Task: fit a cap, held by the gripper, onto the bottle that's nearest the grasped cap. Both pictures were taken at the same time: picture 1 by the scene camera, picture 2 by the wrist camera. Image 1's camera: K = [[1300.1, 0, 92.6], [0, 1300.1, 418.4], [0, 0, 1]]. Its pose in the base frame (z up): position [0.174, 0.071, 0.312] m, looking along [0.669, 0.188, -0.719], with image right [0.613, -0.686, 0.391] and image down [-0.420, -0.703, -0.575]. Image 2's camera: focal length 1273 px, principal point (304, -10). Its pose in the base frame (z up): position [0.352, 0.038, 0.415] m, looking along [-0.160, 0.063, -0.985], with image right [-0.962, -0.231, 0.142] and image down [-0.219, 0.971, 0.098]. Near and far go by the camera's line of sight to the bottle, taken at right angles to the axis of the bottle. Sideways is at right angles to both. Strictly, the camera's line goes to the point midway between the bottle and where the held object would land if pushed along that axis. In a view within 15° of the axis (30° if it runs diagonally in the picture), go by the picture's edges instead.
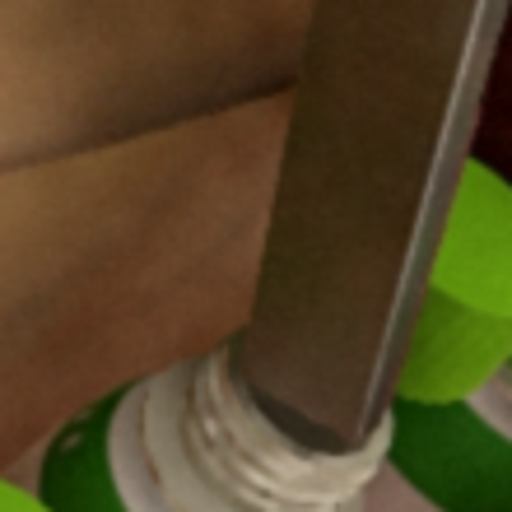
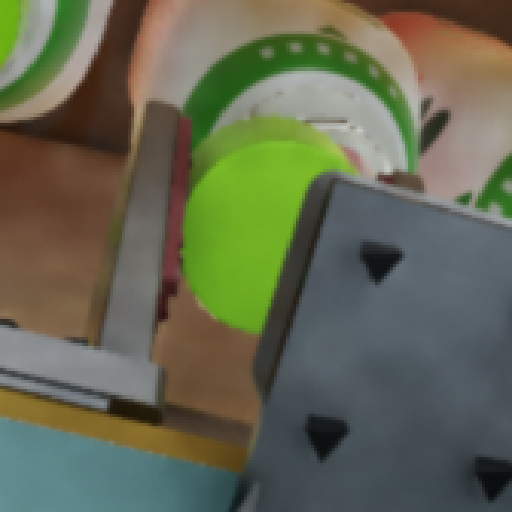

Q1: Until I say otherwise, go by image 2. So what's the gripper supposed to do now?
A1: Move the cap 9.0 mm right and 6.4 mm to the far side. Then push it straight on.
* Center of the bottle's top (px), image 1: (310, 389)
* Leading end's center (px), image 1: (387, 306)
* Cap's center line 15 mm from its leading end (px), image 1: (455, 227)
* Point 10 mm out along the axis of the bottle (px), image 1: (352, 342)
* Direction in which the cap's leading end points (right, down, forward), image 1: [-0.39, 0.58, 0.72]
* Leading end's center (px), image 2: (266, 210)
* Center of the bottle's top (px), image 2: (323, 202)
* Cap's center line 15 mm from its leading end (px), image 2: (277, 237)
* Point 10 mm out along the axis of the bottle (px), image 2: (333, 218)
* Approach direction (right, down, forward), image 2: [-0.14, -0.10, 0.99]
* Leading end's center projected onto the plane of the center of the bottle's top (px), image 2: (259, 194)
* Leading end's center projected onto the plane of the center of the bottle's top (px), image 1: (347, 352)
